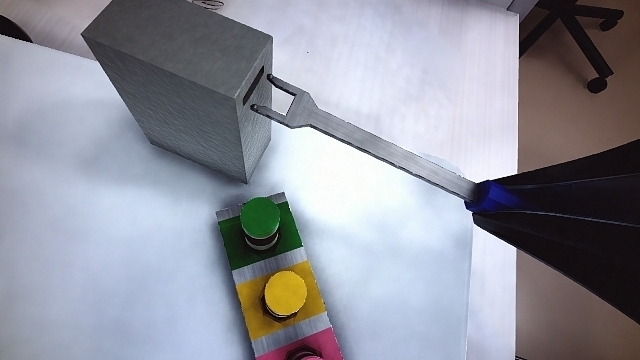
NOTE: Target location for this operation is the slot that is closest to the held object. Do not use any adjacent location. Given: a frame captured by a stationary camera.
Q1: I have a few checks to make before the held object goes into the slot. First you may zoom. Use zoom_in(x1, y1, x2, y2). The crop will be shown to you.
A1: zoom_in(220, 0, 390, 170)
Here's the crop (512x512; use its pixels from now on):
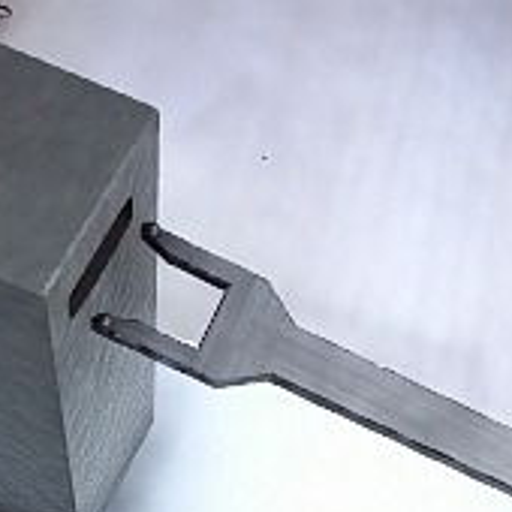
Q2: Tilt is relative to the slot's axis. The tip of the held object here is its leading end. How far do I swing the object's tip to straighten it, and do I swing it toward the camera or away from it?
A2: 5°, away from the camera
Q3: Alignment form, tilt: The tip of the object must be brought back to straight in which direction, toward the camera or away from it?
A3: The tip must be brought back 5° away from the camera.
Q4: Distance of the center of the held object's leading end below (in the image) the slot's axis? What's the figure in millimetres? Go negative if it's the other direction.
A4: 1
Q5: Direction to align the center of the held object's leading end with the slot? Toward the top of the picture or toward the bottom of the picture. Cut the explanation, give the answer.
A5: up
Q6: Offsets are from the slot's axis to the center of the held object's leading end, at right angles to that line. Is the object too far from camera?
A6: Yes
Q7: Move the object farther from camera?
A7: No
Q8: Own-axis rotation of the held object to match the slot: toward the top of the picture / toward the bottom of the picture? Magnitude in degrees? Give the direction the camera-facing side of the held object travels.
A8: 9° up
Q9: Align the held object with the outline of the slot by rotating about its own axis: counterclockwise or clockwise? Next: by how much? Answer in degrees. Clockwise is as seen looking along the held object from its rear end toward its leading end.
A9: 9° clockwise
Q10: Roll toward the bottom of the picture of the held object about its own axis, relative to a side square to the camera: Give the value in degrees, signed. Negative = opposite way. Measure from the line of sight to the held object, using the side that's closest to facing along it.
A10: -23
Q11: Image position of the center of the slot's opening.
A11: (101, 258)
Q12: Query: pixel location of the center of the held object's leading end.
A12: (117, 273)
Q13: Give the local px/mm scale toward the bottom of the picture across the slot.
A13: 7.9
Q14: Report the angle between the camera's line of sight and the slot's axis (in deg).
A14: 73
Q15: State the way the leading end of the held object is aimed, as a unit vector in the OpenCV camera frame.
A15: [-0.91, -0.42, -0.06]
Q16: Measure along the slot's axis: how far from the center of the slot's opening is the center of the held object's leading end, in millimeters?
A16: 2 mm
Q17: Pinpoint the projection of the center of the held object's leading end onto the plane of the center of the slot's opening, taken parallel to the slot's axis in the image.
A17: (103, 267)
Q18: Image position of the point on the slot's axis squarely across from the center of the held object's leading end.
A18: (115, 264)
